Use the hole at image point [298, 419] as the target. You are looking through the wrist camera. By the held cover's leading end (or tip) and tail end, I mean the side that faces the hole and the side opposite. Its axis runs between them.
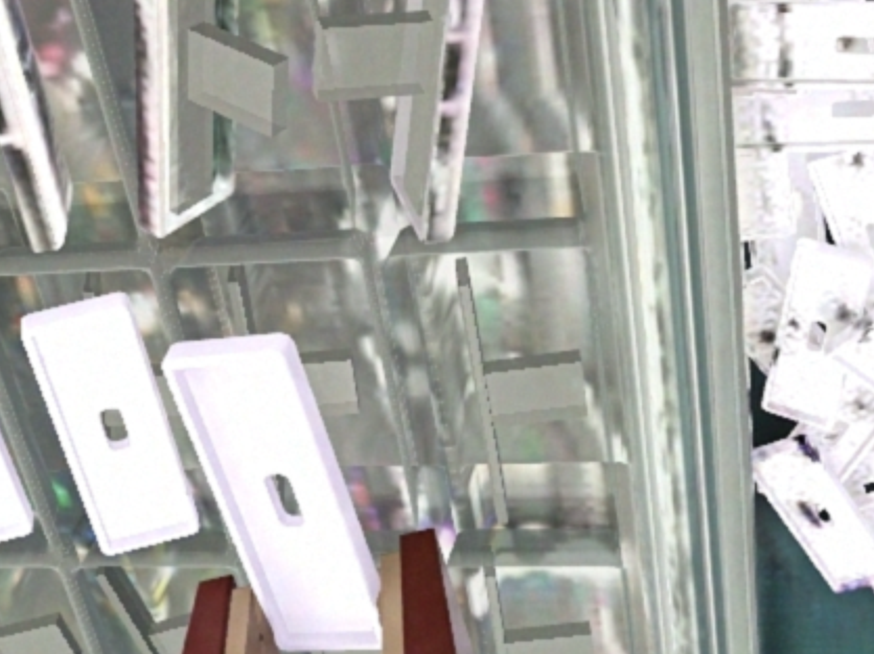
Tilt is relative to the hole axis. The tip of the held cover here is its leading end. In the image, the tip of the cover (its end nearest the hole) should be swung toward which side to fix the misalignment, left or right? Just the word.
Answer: left
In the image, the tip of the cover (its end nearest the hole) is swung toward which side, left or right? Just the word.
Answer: right
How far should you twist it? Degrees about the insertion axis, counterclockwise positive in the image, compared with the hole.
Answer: -6
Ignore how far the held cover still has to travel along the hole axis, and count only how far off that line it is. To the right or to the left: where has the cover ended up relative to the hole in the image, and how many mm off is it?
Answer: To the right, 1.1 mm
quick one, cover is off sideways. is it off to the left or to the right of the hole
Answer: to the right
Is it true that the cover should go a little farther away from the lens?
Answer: Yes
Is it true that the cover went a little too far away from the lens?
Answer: No
